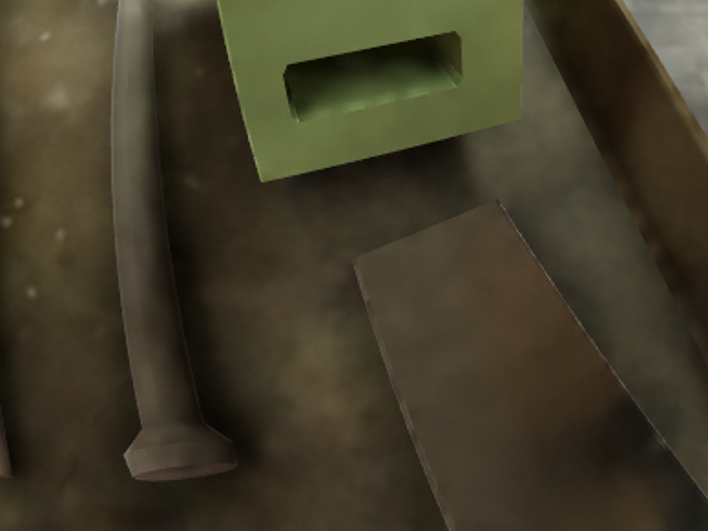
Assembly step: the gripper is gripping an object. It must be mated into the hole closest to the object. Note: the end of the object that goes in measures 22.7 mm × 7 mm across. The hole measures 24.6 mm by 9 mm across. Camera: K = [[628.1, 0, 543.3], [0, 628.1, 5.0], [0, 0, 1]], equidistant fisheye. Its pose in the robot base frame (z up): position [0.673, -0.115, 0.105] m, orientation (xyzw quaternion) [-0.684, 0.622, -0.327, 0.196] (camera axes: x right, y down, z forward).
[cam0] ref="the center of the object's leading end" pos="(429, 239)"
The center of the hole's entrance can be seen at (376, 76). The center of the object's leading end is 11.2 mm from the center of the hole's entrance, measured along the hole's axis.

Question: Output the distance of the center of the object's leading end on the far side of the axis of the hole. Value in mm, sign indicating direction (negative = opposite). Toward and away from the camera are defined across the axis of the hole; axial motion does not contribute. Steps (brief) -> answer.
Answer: Leading end at (429, 239), hole at (376, 76)
Gap along the axis ≈ 11.2 mm
Pushed straight in, it lands at (404, 190)
Its miss has a component of 114.6 px away from the camera
Scale that way ≈ 5.58 px/mm
Offset = 114.6 / 5.58 = 20.5 mm
Answer: 20.5
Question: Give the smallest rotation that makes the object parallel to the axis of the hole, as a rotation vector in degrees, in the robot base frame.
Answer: [0, 1, 2]
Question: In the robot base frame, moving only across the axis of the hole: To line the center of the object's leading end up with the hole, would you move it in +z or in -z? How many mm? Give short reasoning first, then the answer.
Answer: Move right ≈ 3.6 mm, along [0.52, -0.82, 0.23]
Move away from the camera ≈ -20.6 mm, along [-0.24, -0.40, -0.88]
z: 3.6 × 0.23 + -20.6 × -0.88 = 19.0 mm
Answer: +z, 19.0 mm
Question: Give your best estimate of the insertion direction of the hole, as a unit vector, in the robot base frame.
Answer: [0.82, 0.40, -0.41]
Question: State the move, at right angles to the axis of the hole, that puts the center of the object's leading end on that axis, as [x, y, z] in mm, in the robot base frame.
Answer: [6.8, 5.3, 19.0]
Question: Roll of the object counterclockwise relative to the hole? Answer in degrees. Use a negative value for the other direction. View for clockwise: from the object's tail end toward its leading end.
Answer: 9
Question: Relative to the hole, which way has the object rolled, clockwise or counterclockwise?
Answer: Counterclockwise
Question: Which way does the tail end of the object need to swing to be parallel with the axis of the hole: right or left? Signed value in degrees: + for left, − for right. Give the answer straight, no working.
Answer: -2
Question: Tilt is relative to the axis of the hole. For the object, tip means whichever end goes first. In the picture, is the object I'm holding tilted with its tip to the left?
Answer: No
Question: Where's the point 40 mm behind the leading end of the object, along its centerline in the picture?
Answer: (556, 491)
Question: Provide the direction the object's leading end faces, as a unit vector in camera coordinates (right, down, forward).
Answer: [-0.43, -0.40, 0.81]
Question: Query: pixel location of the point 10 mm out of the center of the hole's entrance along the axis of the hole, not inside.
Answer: (396, 116)
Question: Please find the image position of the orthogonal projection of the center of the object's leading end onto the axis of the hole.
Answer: (399, 121)
